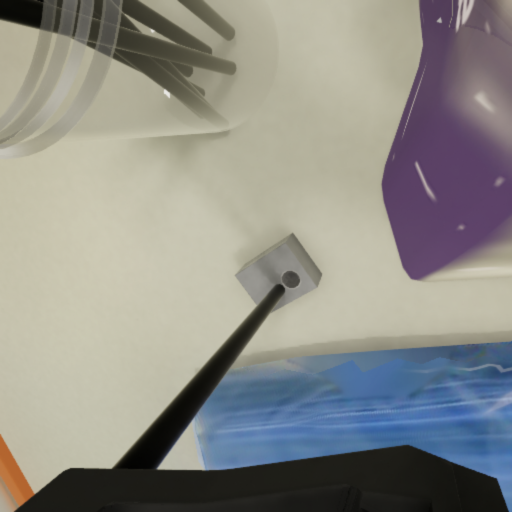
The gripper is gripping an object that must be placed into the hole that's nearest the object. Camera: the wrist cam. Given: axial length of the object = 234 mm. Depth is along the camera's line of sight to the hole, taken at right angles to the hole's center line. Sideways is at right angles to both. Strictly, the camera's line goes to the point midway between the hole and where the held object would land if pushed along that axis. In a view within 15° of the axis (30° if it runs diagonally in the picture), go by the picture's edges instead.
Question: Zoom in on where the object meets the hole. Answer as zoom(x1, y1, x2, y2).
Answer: zoom(230, 240, 330, 340)
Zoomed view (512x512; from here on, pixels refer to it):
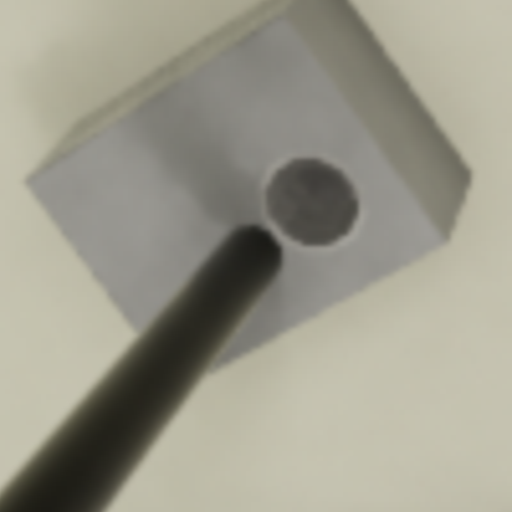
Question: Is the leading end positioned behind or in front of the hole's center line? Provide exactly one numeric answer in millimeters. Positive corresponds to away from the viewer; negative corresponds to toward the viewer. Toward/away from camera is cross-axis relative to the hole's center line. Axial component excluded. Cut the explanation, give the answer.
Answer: 6
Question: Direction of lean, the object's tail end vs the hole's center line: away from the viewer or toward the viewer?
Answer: toward
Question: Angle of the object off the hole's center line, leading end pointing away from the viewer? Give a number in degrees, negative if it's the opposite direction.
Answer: 9
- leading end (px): (251, 256)
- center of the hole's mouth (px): (311, 202)
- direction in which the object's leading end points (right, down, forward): [0.27, -0.17, 0.95]
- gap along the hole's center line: 11 mm
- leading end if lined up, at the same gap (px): (293, 236)
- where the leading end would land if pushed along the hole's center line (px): (271, 222)
